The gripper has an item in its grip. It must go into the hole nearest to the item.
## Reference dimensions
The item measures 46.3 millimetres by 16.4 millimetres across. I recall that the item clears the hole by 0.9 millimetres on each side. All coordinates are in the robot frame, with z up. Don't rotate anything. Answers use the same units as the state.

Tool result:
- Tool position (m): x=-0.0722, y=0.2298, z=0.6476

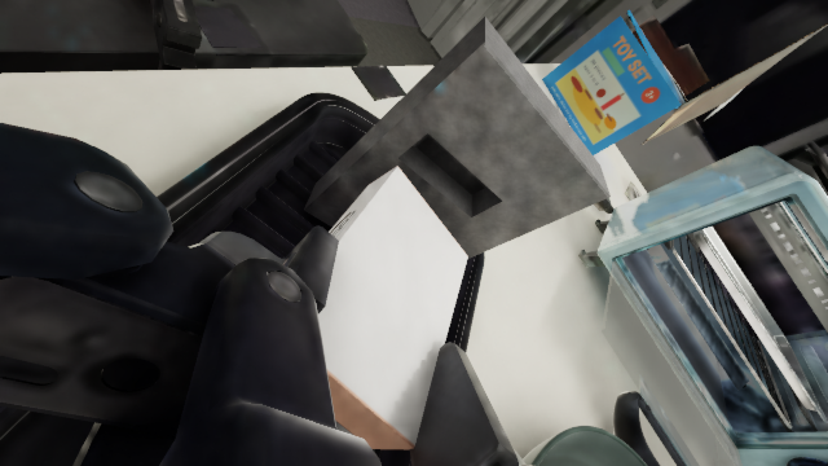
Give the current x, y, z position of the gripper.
x=-0.0722, y=0.2298, z=0.6476
